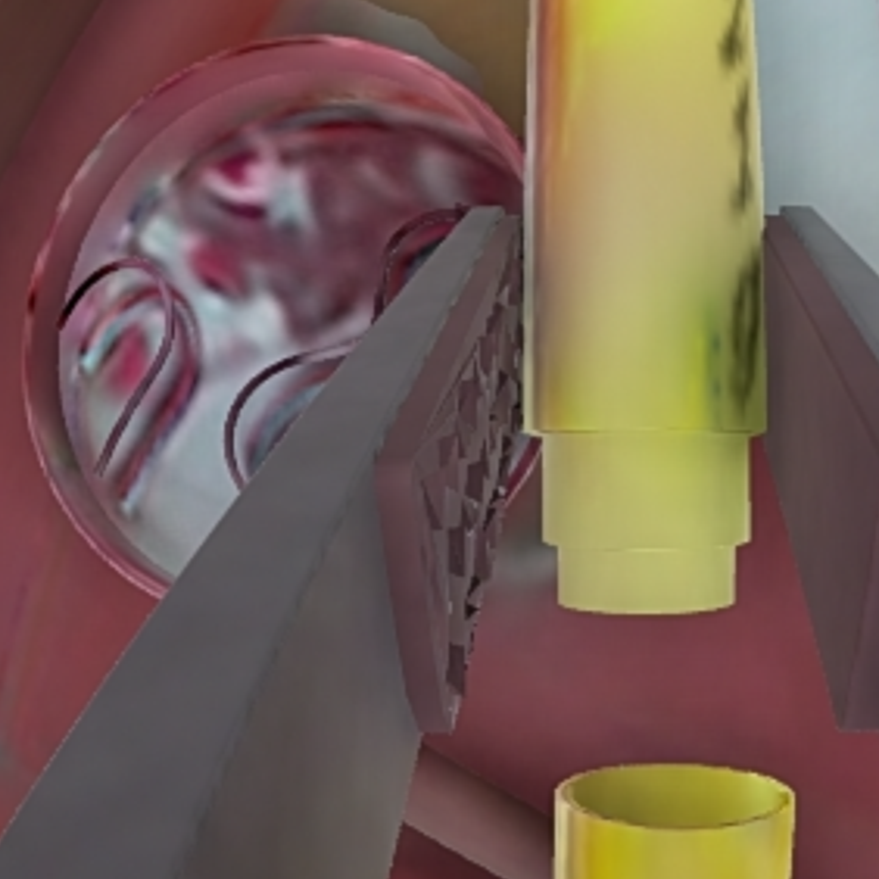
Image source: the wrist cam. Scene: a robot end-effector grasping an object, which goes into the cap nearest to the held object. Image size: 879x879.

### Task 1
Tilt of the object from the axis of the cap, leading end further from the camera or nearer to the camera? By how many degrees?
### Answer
2.5° further
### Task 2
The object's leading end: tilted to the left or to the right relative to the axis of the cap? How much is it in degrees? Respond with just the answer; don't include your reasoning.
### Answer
1.3° right
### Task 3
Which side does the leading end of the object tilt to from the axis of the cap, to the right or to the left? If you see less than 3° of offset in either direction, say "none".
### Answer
none
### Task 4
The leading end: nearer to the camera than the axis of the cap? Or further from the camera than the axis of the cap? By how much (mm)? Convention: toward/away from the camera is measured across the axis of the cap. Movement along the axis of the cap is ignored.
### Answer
1.0 mm nearer
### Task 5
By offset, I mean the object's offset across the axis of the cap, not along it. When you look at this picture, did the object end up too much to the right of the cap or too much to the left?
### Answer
left
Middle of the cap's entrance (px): (675, 794)
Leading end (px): (646, 601)
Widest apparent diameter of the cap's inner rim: 208 px
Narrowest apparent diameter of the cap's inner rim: 60 px
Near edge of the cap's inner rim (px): (676, 828)
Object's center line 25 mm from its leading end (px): (645, 346)
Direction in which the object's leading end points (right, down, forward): [0.00, 1.00, -0.06]
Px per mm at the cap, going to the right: 9.9
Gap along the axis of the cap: 20.0 mm
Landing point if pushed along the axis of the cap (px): (641, 796)
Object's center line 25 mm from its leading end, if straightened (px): (651, 348)
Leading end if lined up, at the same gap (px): (681, 600)
